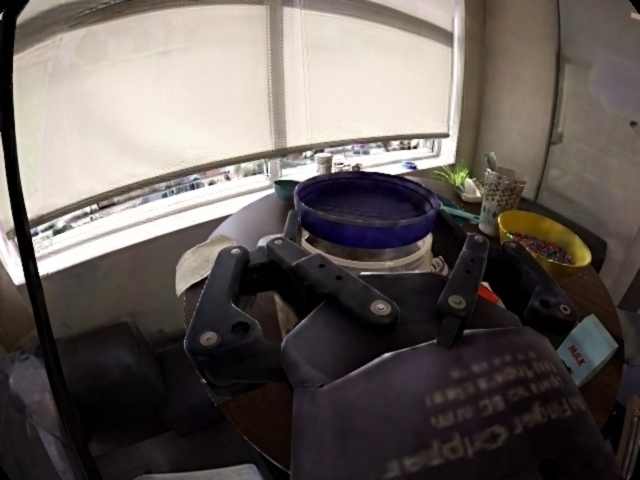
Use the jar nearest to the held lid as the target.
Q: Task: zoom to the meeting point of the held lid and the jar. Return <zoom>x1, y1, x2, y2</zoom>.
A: <zoom>210, 70, 480, 340</zoom>
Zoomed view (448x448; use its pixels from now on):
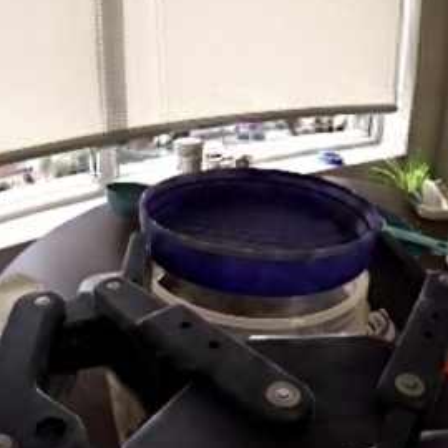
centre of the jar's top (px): [256, 253]
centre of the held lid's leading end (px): [257, 238]
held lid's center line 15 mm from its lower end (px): [259, 202]
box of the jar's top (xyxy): [140, 210, 368, 322]
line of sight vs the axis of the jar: 63°
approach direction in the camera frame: [0.01, 0.85, 0.52]
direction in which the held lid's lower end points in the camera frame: [0.01, 0.86, 0.50]
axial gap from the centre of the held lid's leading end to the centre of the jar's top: 4 mm
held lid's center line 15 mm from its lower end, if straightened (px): [259, 203]
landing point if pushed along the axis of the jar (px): [256, 247]
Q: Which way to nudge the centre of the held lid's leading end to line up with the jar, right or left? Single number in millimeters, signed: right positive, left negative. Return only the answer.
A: 0
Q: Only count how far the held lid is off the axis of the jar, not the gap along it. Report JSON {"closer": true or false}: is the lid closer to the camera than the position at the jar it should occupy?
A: {"closer": false}
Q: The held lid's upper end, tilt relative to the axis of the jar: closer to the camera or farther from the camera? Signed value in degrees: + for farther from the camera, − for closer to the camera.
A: 1
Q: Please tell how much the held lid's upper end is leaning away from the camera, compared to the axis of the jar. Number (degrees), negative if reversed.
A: 1
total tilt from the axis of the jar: 1°
